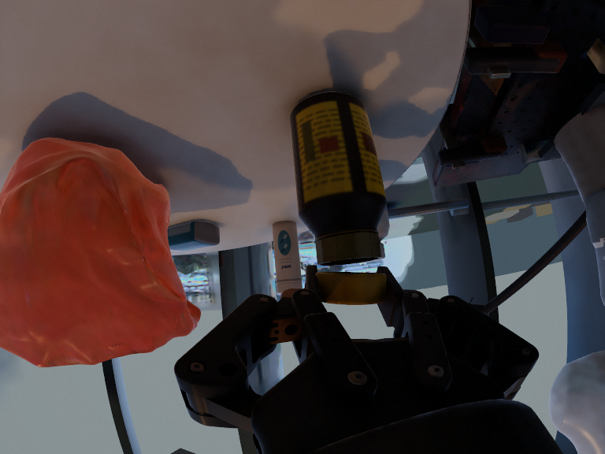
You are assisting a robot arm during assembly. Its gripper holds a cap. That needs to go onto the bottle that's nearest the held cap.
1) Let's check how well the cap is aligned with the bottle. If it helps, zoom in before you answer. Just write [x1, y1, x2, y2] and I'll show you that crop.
[290, 230, 410, 350]
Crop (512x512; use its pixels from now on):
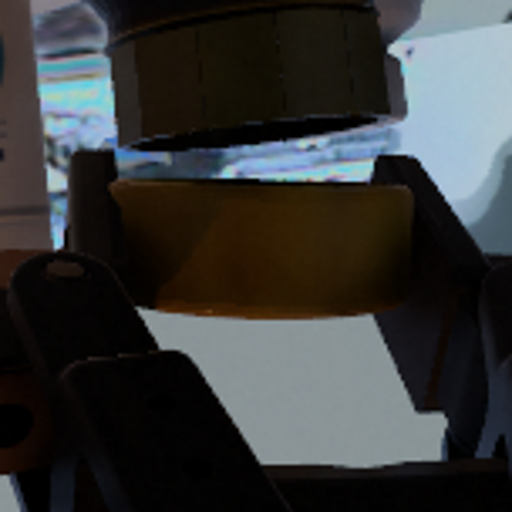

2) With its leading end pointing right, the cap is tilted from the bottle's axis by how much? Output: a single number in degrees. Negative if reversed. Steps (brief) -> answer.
Leading end at [259, 180]
10 mm back along its center line: [256, 253]
If it were straight, that would be at [267, 253]
The difference has a component of 11.4 px left
At about 7.38 px/mm, that's 11.4 / 7.38 = 1.5 mm
Its back end leans asin(1.5 / 10) = 9° that way, so its leading end points right
Answer: 9

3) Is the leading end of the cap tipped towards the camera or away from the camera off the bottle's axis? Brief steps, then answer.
If it were straight, the cap would be seen about 88° from end-on
It's seen about 91° from end-on
Its back end leans 91 - 88 = 3° away from the camera, so its leading end points towards the camera
Answer: towards

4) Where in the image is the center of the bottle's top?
[255, 136]

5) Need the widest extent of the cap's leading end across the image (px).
307 px

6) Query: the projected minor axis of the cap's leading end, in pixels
9 px

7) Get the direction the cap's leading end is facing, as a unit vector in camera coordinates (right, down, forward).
[0.05, -0.99, 0.14]

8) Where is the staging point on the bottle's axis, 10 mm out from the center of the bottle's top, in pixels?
[264, 211]

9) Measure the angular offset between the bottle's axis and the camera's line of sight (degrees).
85°

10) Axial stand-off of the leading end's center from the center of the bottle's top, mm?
5.6 mm

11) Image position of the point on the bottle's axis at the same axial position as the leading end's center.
[260, 178]

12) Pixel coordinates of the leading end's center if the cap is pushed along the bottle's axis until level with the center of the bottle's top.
[255, 140]
